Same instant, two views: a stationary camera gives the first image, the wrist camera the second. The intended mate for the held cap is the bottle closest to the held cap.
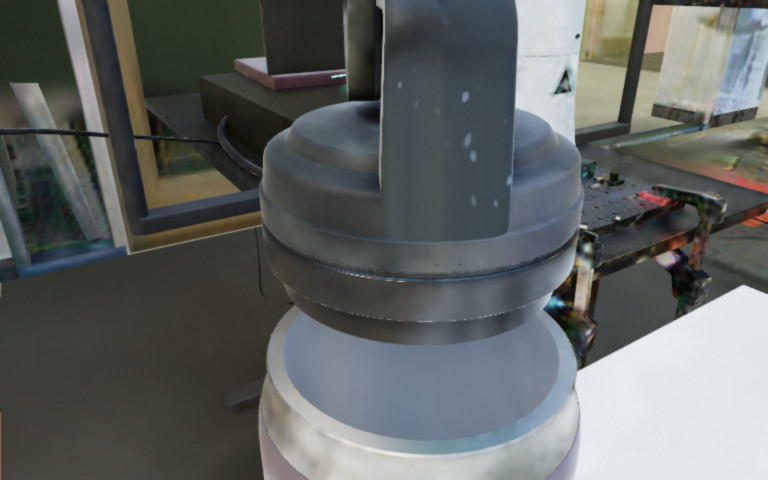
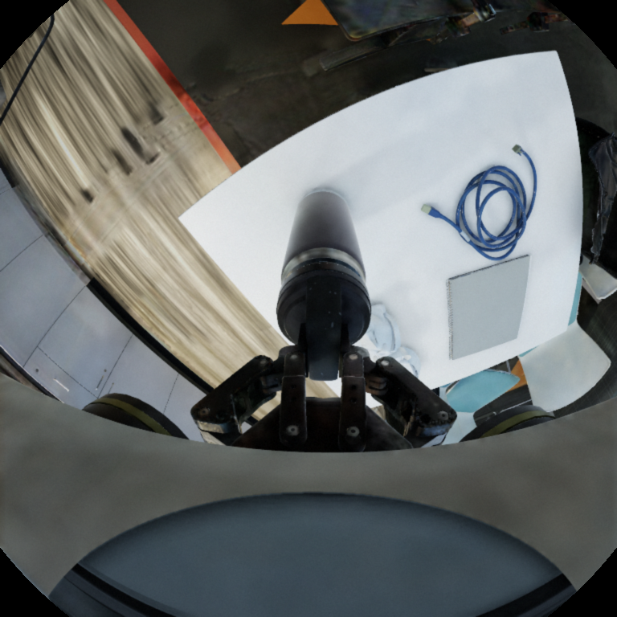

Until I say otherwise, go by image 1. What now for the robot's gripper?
Move the held cap 1.2 mm to the right and 9.7 mm nearer to the camera. Then guide it straight in.
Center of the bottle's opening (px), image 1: [419, 339]
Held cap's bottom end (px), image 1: [416, 266]
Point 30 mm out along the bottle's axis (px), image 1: [422, 234]
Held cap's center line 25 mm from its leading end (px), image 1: [419, 176]
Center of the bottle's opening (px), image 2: [323, 293]
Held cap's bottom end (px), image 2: [323, 295]
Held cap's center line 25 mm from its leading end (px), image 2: [323, 315]
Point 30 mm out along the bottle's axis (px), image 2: [323, 314]
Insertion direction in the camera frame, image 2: [0.04, -0.65, 0.76]
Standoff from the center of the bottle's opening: 16.1 mm
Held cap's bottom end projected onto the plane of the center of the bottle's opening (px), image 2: [323, 284]
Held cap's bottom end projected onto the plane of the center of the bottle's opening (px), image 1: [415, 318]
